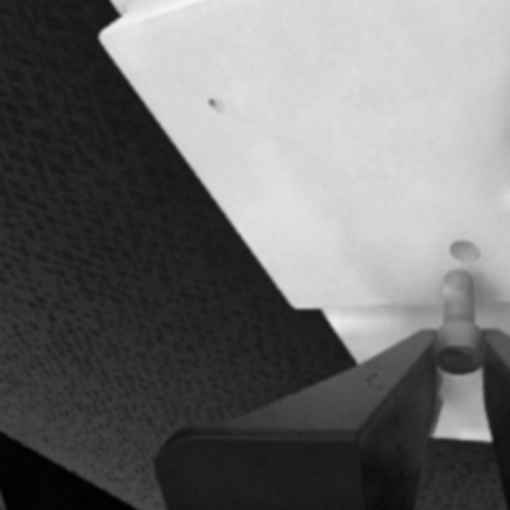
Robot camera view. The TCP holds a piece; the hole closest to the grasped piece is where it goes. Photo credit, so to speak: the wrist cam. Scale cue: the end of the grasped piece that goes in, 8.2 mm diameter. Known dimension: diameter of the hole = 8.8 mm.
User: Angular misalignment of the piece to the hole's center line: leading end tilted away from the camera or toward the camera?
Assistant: Away
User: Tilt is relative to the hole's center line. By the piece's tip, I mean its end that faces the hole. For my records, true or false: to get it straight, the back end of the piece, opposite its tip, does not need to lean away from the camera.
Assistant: False
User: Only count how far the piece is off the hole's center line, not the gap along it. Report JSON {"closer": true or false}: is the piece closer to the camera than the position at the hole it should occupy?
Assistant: {"closer": false}
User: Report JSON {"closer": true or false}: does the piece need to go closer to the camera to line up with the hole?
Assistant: {"closer": true}
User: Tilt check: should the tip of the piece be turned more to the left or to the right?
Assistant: right
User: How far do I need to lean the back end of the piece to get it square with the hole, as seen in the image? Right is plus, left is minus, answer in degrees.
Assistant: -13.7°
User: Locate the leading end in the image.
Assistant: (458, 279)
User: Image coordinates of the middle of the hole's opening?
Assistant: (464, 252)
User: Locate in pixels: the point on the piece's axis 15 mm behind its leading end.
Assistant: (459, 320)
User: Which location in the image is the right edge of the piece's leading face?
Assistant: (472, 281)
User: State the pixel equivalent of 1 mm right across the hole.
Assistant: 3.4
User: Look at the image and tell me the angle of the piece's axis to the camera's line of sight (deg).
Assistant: 46.2
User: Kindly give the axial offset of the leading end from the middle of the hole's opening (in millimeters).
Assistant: 8.9
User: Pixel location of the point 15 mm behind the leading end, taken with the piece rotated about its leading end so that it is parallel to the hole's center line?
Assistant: (445, 319)
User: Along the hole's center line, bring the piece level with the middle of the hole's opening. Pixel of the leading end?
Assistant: (465, 257)
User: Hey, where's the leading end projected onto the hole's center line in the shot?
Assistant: (457, 274)
